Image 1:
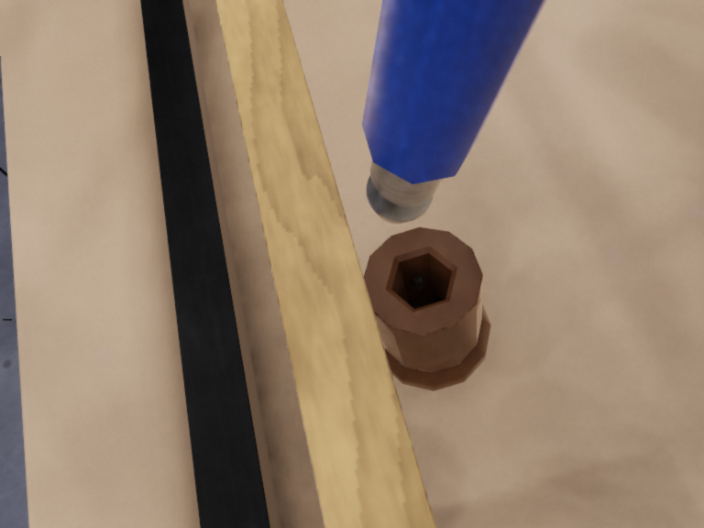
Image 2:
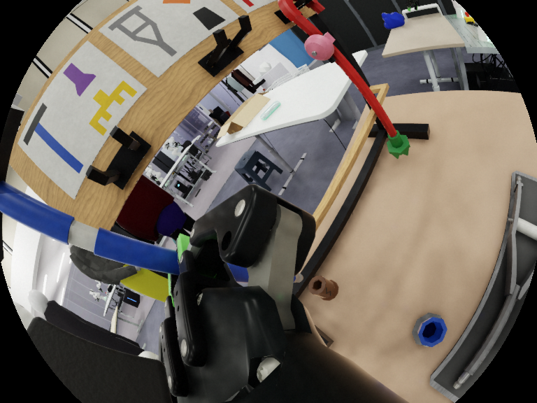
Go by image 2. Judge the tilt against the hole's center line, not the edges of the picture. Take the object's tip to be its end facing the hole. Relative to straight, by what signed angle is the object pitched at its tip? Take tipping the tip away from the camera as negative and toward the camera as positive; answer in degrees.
-8°
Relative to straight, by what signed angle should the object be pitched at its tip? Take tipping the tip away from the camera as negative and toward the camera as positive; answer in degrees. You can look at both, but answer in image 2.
+8°
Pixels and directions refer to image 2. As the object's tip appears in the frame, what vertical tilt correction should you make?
Tip tilted down
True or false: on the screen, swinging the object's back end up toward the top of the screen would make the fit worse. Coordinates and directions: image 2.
False
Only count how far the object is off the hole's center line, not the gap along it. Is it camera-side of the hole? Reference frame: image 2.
No.
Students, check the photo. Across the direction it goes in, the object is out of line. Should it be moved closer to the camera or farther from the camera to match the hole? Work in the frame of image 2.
Closer
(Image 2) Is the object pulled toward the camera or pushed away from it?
pushed
